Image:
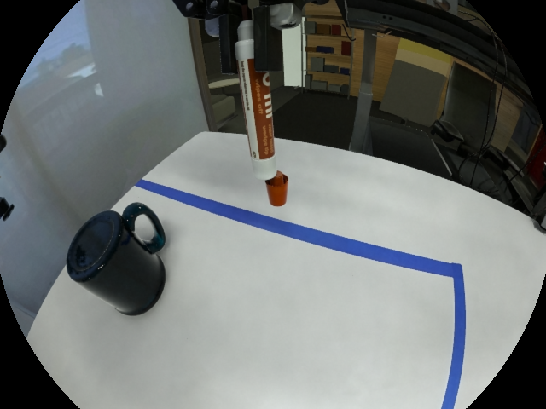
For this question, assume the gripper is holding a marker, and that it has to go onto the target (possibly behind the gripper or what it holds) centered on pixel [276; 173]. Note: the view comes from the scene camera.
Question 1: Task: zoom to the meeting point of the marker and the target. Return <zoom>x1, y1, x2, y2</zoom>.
<zoom>220, 120, 320, 220</zoom>
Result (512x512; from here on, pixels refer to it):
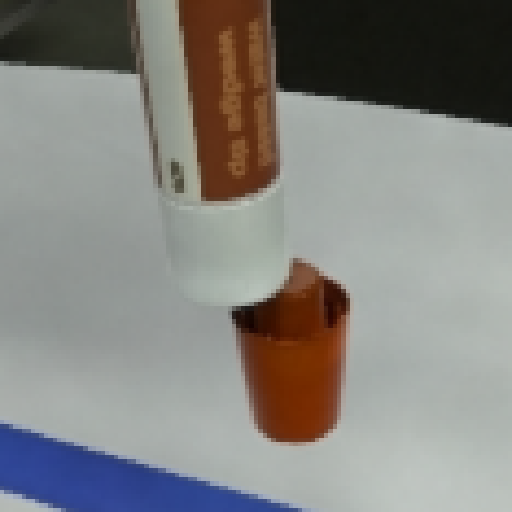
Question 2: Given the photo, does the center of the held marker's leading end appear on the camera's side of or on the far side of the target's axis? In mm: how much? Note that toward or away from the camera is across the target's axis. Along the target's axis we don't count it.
camera's side, 1.3 mm
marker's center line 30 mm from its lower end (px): x=208, y=84
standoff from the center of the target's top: 2.4 mm
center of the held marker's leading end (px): x=230, y=272
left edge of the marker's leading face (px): x=170, y=278
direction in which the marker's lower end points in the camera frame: [0.07, 0.71, 0.70]
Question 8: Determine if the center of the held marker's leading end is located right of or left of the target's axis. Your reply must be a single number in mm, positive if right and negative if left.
-8.4
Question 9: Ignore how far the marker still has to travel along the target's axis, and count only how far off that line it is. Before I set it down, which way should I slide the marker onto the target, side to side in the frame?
Right
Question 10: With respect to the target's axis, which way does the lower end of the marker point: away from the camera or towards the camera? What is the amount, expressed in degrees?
0 degrees
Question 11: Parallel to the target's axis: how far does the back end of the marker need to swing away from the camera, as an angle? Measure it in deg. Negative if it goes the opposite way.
0
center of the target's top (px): x=288, y=276
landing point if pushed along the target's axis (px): x=231, y=285
